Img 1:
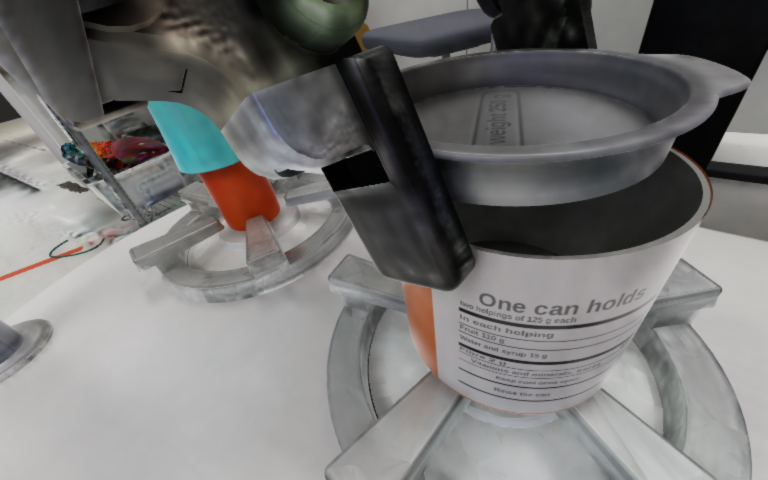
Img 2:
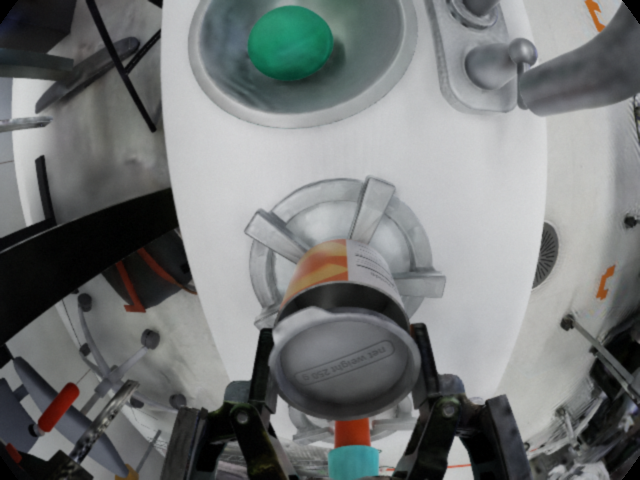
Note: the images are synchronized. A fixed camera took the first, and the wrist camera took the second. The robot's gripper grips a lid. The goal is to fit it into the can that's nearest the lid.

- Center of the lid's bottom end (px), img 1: (498, 129)
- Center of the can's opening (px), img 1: (523, 167)
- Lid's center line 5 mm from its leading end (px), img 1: (500, 107)
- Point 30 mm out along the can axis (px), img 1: (545, 8)
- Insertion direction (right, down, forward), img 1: [0.15, 0.78, 0.61]
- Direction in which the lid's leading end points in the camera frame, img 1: [0.13, 0.76, 0.64]
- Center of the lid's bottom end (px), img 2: (344, 363)
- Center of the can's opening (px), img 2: (341, 341)
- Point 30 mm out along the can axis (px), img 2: (341, 390)
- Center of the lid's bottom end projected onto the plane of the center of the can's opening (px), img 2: (344, 351)
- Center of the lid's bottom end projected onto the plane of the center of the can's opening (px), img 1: (495, 164)

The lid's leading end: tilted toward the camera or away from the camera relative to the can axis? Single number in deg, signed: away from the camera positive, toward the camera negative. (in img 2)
2

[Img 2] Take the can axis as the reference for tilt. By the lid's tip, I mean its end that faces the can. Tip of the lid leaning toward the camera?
No

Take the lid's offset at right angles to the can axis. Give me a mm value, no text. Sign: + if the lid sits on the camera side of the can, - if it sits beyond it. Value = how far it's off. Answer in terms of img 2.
-6

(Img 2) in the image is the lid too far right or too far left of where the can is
too far right

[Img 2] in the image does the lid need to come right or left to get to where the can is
left

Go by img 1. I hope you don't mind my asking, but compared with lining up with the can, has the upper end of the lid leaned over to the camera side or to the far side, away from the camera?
Camera side
